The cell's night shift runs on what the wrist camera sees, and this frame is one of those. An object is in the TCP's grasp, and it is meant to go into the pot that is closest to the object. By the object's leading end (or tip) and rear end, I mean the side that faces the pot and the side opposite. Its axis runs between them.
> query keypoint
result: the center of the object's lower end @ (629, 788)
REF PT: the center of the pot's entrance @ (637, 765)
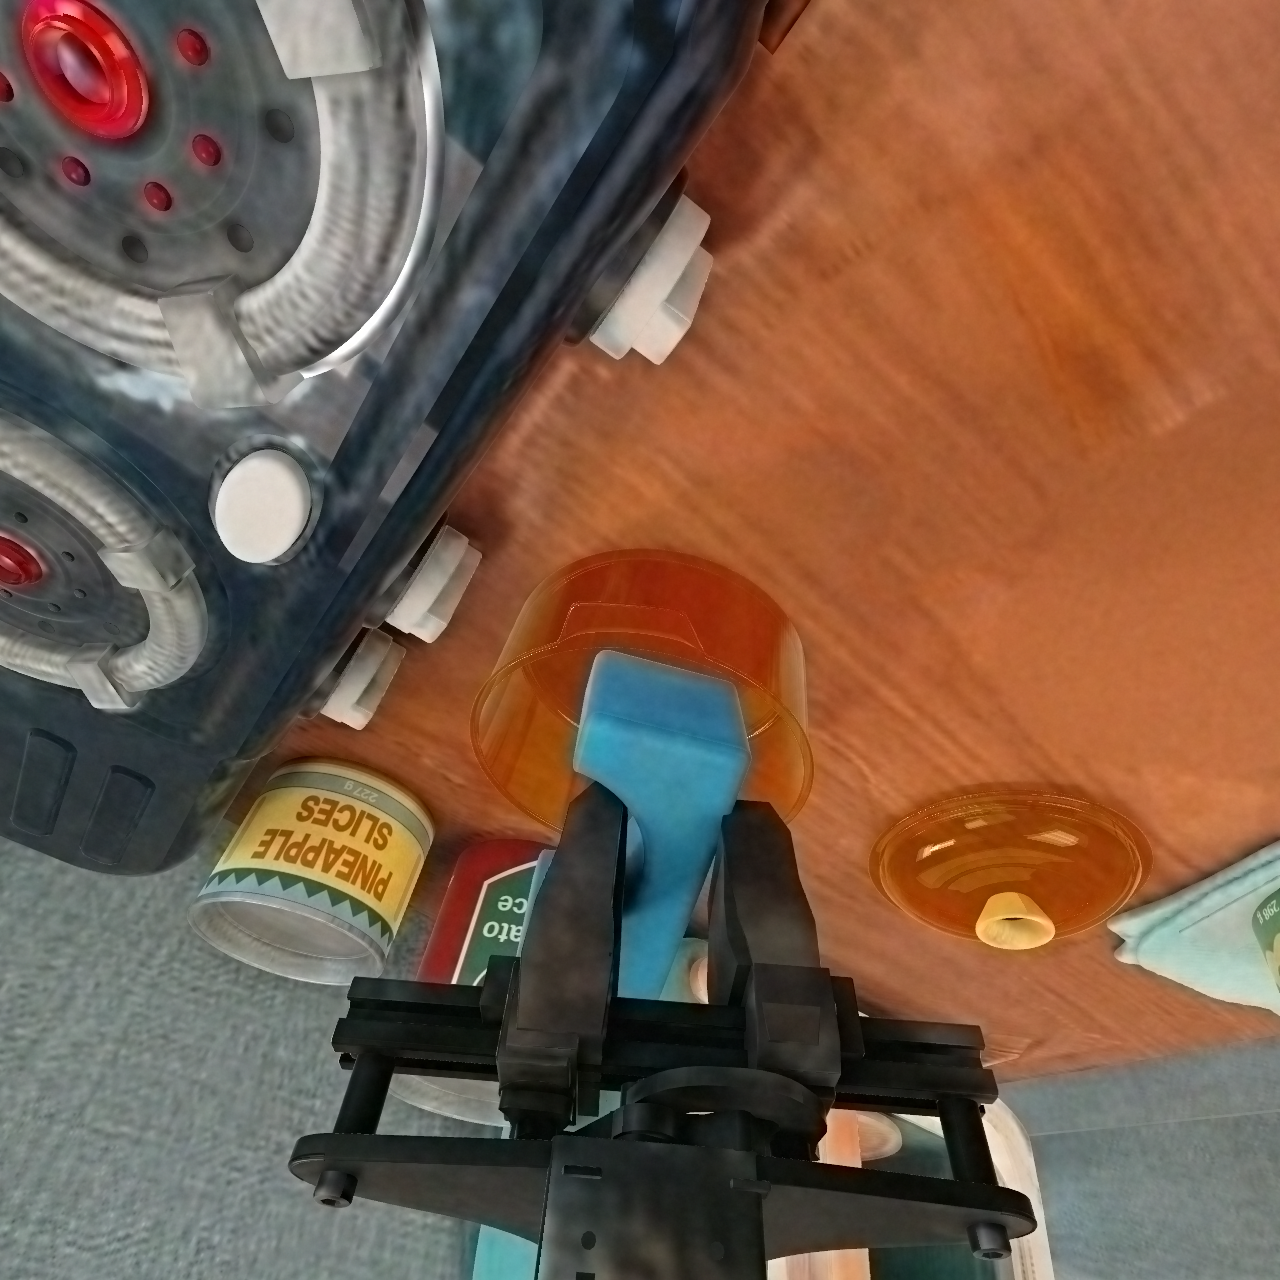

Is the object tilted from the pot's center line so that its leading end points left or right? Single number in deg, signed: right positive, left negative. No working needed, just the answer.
-4.8

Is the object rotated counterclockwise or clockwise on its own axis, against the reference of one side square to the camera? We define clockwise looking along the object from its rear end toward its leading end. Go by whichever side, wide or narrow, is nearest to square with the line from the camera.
Clockwise

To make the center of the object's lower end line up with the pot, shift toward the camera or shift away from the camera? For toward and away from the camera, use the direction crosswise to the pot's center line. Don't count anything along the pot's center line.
Away

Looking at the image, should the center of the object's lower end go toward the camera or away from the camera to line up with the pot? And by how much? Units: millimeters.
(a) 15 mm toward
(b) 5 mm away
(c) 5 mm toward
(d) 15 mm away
d

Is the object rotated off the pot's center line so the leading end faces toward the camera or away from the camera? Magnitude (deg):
Away, 22.2 deg

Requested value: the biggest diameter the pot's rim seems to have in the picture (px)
330 px

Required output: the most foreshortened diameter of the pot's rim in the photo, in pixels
199 px

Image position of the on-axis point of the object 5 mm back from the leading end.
(628, 800)

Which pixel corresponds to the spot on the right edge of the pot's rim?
(799, 798)

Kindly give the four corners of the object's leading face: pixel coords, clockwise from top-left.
(598, 645), (739, 682), (655, 911), (531, 882)

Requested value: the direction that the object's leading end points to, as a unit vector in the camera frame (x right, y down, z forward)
[0.01, -0.38, 0.92]

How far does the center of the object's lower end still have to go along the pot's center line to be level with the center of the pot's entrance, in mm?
18 mm

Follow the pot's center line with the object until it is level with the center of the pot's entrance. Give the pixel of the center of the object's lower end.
(641, 727)

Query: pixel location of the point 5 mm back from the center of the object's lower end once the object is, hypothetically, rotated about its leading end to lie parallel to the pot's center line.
(625, 806)
